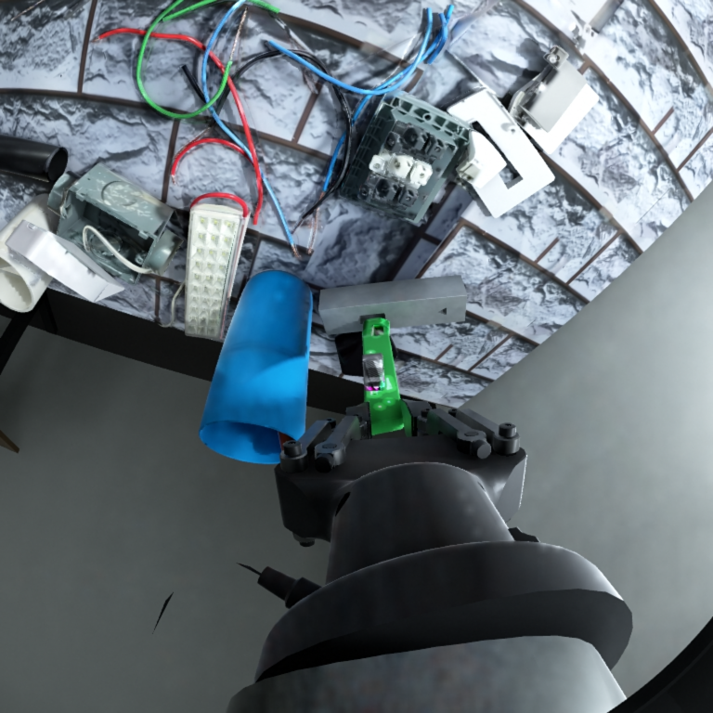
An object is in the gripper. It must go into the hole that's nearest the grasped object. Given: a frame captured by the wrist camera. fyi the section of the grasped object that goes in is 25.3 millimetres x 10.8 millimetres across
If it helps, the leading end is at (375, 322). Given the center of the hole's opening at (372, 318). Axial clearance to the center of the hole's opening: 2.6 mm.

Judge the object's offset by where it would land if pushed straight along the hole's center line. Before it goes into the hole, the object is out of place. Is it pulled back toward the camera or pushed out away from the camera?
Pushed out
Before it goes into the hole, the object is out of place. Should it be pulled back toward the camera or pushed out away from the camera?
Pulled back
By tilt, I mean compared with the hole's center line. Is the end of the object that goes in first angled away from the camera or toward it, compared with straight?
away
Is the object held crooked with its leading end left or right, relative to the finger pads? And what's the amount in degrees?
Right, 2°
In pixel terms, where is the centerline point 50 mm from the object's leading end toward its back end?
(377, 347)
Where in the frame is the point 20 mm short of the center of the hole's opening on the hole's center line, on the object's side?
(372, 334)
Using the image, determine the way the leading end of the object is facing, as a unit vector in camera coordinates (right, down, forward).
[0.02, -0.53, 0.85]
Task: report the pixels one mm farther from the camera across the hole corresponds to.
0.7
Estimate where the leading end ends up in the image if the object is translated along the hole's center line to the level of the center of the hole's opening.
(375, 320)
